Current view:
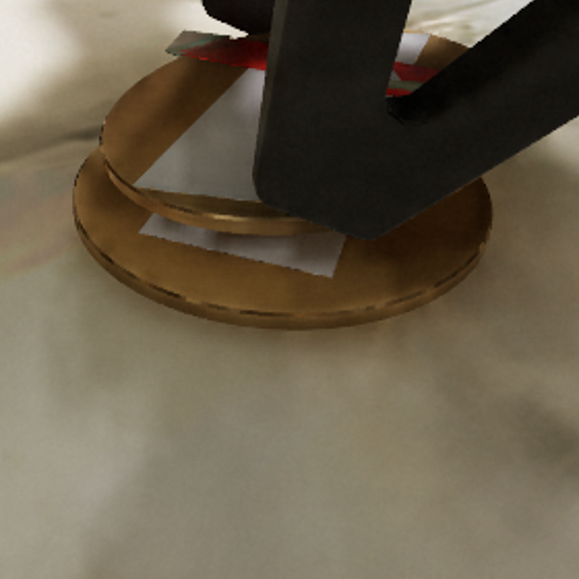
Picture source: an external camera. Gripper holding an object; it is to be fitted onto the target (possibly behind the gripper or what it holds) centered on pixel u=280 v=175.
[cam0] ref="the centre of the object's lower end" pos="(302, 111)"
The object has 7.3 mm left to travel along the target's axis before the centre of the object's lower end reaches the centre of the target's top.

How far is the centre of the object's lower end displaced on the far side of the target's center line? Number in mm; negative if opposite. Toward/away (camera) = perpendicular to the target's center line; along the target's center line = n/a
5.3
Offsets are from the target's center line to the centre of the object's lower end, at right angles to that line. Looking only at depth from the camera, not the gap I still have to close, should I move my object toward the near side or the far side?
Toward the near side.
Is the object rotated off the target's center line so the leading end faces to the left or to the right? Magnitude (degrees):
right, 8 deg
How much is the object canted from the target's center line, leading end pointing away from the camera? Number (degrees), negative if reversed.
2
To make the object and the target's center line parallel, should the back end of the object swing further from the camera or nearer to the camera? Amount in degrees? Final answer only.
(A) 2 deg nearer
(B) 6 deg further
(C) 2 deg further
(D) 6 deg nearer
C
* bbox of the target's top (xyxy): [71, 92, 491, 314]
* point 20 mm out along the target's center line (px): (287, 37)
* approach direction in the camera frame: [-0.02, 0.90, 0.43]
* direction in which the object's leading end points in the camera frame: [0.13, 0.88, 0.45]
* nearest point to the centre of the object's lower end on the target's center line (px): (283, 128)
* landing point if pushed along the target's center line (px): (300, 158)
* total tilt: 9 deg
